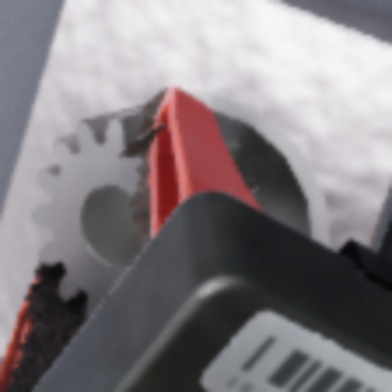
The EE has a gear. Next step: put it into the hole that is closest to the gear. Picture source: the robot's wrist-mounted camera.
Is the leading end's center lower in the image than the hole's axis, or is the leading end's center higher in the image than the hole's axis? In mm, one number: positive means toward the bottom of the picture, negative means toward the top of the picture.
-4.5
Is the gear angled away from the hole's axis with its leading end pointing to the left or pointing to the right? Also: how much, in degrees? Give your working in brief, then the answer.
Leading end at x=173, y=195
20 mm back along its center line: x=126, y=218
If it were straight, that would be at x=134, y=223
The difference has a component of 8.4 px to the left
At about 4.43 px/mm, that's 8.4 / 4.43 = 1.9 mm
Its rear end leans asin(1.9 / 20) = 5° that way, so its leading end points to the right
So: 5° right
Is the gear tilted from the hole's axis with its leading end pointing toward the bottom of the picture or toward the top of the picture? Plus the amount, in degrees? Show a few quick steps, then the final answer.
Leading end at x=173, y=195
20 mm back along its center line: x=126, y=218
If it were straight, that would be at x=134, y=223
The difference has a component of 3.3 px toward the top of the picture
At about 4.98 px/mm, that's 3.3 / 4.98 = 0.7 mm
Its rear end leans asin(0.7 / 20) = 2° that way, so its leading end points toward the bottom of the picture
So: 2° down
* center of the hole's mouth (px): x=205, y=216
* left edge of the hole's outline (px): x=111, y=200
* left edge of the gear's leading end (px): x=96, y=180
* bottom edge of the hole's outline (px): x=206, y=327
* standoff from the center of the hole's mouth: 3.0 mm
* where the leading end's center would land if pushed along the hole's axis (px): x=178, y=191
